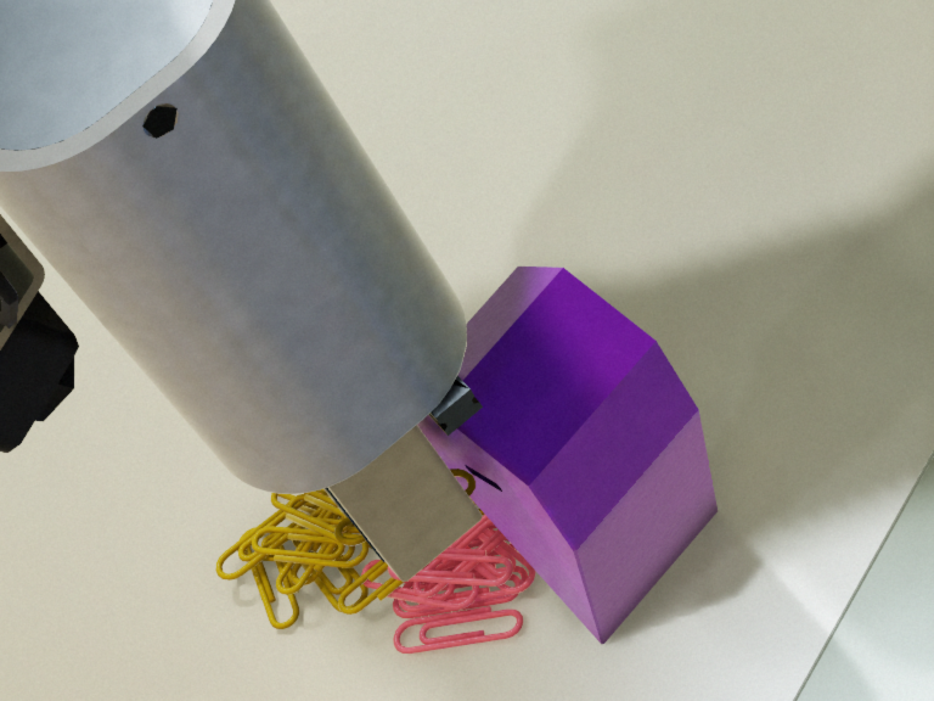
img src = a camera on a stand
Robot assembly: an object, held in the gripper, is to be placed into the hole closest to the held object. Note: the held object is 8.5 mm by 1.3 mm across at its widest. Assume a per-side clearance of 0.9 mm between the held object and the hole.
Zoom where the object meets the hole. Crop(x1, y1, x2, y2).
crop(390, 400, 520, 530)
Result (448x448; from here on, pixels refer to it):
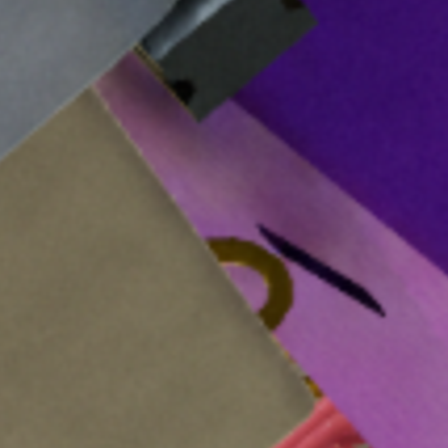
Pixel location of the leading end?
(284, 262)
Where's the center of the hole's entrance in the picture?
(320, 270)
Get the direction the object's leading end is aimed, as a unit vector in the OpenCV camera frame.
[0.85, -0.40, 0.33]
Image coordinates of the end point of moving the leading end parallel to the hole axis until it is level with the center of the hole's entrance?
(299, 245)
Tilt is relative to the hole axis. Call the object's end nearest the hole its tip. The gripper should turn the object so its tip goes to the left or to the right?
So the tip goes to the left.
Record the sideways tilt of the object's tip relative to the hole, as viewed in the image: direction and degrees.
Right, 21°
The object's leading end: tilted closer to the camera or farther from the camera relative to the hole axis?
farther
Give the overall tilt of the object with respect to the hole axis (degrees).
23 degrees
